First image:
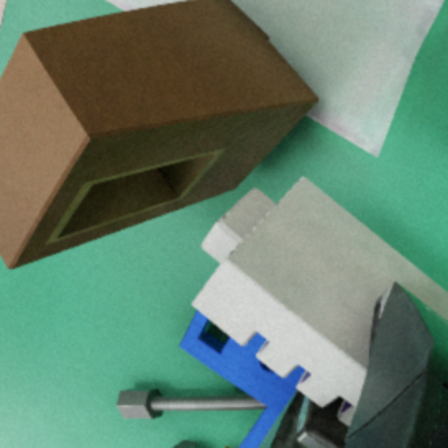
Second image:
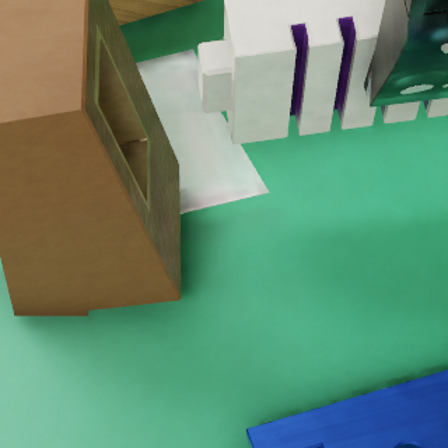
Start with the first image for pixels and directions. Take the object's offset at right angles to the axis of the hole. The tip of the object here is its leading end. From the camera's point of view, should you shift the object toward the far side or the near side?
The far side

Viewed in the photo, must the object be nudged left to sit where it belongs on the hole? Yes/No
Yes

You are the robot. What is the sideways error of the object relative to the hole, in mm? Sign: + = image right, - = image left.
+11 mm

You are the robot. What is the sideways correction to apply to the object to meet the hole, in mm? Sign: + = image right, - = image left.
-11 mm

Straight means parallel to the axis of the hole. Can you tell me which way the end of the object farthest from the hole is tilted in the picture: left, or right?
Right

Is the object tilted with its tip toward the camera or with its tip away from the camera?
It's tilted 4° with its tip toward the camera.

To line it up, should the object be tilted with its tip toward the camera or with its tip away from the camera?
Tilt it 4° with its tip away from the camera.
